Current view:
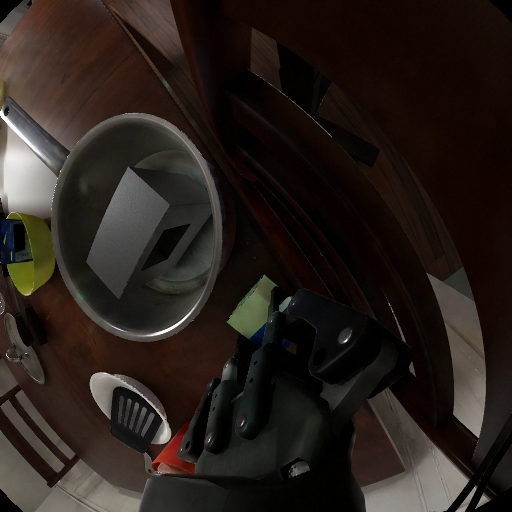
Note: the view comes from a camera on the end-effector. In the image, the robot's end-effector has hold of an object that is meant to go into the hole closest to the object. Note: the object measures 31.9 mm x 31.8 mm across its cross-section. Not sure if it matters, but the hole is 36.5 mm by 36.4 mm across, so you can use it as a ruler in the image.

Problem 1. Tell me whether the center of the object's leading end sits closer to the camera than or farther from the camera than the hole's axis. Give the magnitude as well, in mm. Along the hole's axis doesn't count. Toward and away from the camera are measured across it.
Hard to tell from this view: somewhere between 1.0 mm farther and 11.0 mm farther. I'd look again from closer, or from another side.
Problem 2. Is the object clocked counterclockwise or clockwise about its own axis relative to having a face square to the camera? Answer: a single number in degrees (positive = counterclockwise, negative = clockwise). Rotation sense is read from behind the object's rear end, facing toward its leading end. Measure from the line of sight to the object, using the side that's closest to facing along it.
29
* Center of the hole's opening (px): [166, 246]
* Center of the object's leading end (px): [246, 297]
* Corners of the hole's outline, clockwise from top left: [164, 229], [191, 223], [167, 259], [139, 272]
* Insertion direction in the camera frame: [-0.76, -0.65, 0.00]
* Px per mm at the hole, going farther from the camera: 0.4
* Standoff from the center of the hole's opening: 65.1 mm
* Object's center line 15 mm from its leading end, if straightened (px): [262, 311]
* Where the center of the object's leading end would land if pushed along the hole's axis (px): [177, 237]
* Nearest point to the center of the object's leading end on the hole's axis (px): [236, 309]
